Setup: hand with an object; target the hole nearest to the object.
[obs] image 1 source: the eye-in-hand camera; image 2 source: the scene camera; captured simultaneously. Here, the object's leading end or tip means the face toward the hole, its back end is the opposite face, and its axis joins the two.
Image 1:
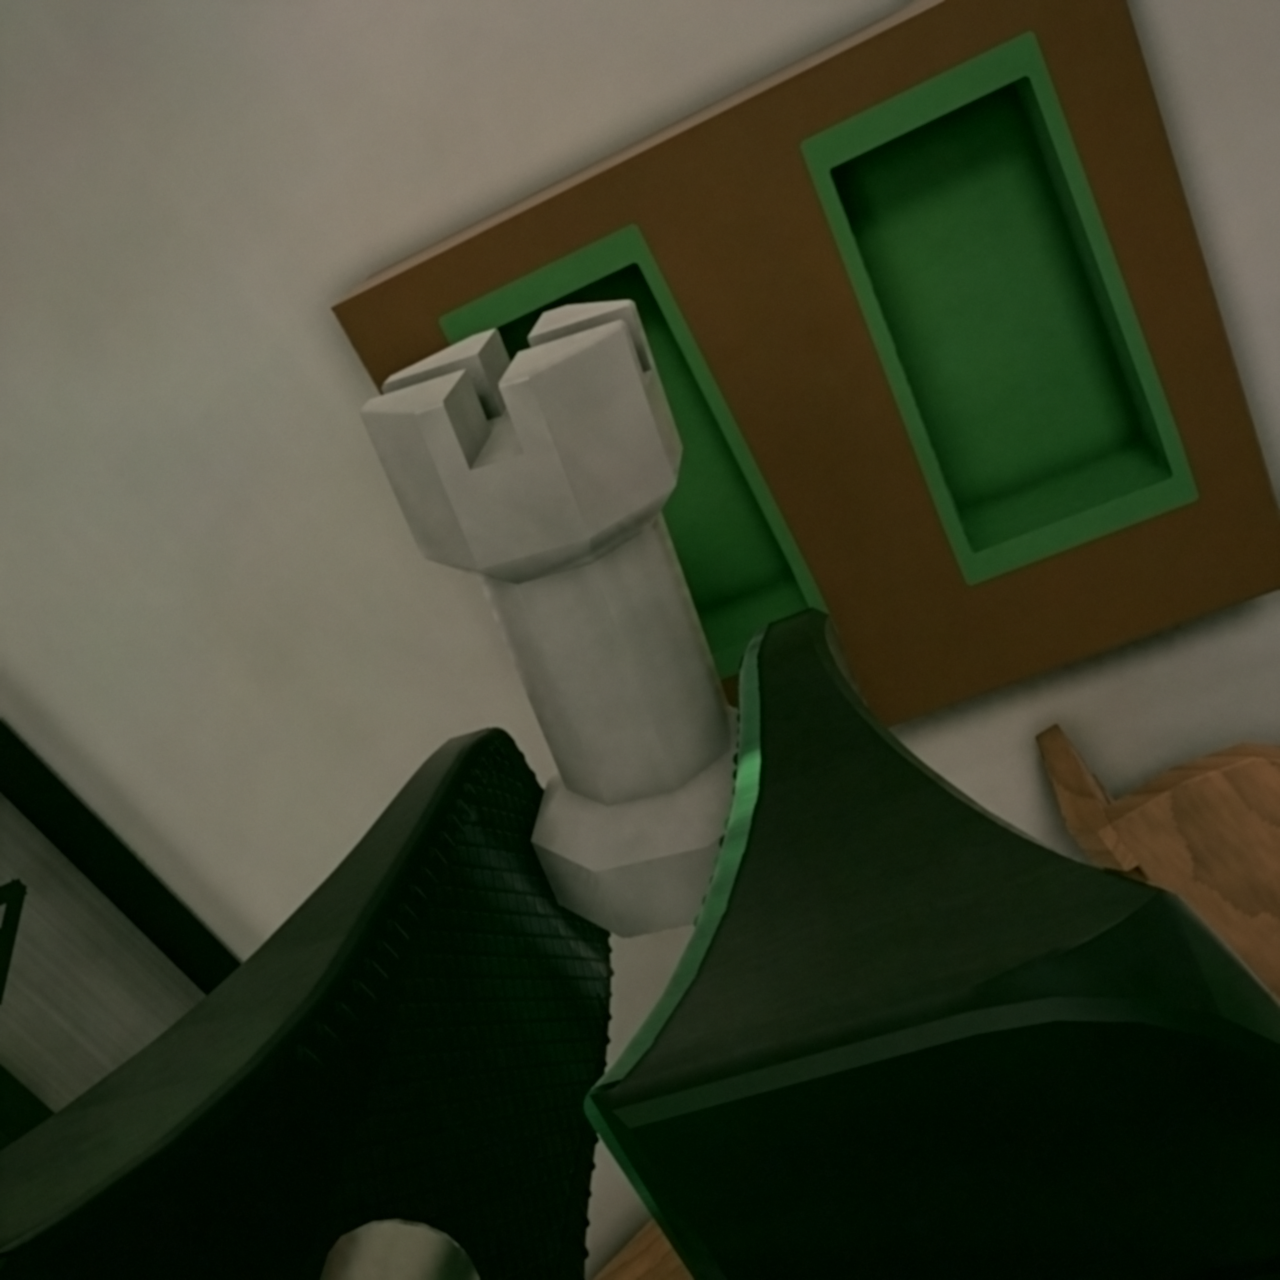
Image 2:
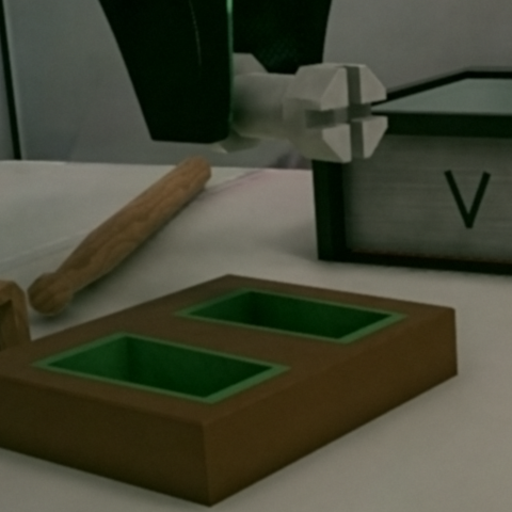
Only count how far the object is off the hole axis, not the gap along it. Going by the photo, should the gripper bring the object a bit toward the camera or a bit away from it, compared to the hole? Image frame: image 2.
A bit away from the camera, 7.4 mm.
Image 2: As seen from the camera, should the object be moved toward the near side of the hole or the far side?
far
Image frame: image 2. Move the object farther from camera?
Yes
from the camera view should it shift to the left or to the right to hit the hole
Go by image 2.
to the left
